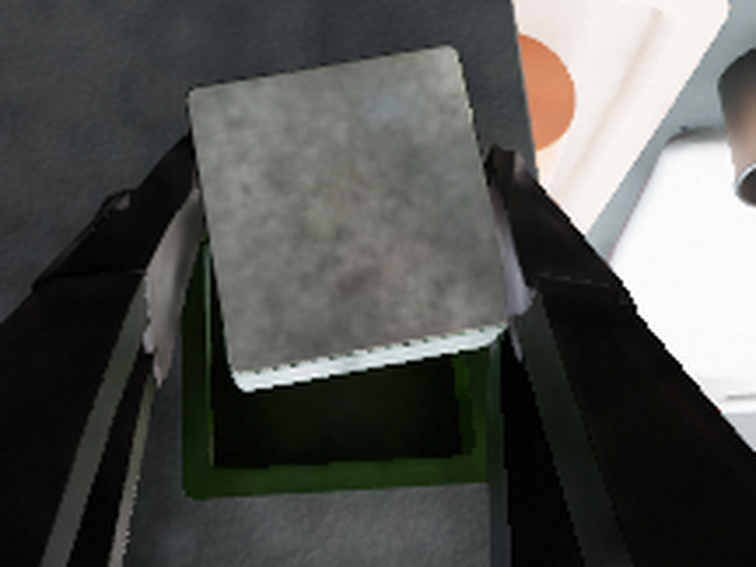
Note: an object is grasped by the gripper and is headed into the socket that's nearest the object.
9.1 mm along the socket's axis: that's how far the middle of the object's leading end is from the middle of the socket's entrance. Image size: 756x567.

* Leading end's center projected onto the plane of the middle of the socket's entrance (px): x=338, y=259
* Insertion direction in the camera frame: [-0.04, 0.43, 0.90]
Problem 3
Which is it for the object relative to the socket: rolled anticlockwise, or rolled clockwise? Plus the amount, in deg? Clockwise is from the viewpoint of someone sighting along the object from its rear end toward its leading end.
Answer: 7° anticlockwise
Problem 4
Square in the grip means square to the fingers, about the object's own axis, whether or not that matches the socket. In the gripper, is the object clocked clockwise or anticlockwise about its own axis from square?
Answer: Anticlockwise
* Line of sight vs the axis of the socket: 17°
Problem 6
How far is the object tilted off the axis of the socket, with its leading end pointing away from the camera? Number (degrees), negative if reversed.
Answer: +9
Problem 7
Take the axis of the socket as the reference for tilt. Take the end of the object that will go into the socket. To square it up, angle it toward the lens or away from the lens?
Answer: Toward the lens
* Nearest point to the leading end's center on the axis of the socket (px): x=338, y=309
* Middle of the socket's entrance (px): x=335, y=328
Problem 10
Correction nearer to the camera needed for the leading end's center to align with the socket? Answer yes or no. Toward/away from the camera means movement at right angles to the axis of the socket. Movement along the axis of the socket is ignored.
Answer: Yes
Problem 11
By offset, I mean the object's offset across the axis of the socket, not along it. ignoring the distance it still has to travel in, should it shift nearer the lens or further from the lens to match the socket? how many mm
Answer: nearer the lens, 11 mm
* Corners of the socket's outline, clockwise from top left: x=204, y=210, x=448, y=200, x=476, y=455, x=208, y=470
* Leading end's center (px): x=341, y=237
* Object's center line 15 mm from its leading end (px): x=345, y=214
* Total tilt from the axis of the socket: 9°
